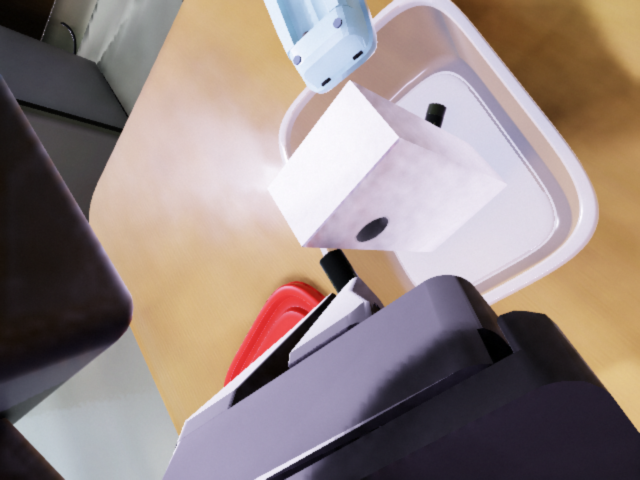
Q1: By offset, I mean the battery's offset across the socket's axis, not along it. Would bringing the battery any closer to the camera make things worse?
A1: Yes
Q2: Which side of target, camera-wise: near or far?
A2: Near.
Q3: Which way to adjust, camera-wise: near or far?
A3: Far.
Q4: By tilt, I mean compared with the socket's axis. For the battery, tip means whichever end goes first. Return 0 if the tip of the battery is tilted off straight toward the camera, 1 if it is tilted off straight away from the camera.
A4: 0
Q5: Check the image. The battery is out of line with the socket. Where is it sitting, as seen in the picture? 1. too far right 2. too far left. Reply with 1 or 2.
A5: 2
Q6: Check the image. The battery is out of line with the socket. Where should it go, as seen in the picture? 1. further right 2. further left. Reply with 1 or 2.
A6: 1
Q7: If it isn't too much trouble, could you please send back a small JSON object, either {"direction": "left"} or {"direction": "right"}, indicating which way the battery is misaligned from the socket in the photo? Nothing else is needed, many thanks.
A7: {"direction": "left"}
